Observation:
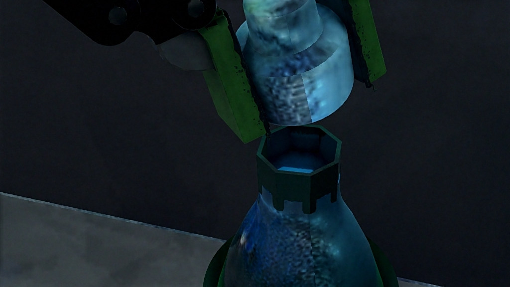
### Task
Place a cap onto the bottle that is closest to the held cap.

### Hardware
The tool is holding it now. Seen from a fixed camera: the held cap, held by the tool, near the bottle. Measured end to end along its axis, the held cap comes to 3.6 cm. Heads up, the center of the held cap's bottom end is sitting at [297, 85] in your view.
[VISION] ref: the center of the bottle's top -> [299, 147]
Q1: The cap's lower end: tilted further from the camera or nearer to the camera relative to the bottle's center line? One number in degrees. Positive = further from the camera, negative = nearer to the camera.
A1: 13
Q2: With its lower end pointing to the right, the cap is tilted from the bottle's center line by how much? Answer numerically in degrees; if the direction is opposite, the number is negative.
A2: 9
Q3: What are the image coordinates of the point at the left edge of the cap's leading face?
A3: [243, 92]
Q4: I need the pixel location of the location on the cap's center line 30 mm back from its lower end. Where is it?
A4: [280, 9]
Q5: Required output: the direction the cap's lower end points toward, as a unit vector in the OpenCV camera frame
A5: [0.22, 0.62, 0.75]
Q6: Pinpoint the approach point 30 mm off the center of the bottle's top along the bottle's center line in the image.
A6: [299, 71]
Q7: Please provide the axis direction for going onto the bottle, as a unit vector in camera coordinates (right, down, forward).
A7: [0.05, 0.78, 0.62]
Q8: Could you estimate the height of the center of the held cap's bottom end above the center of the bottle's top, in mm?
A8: 24.5 mm
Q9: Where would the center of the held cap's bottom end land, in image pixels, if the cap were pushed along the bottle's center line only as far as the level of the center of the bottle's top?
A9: [298, 147]
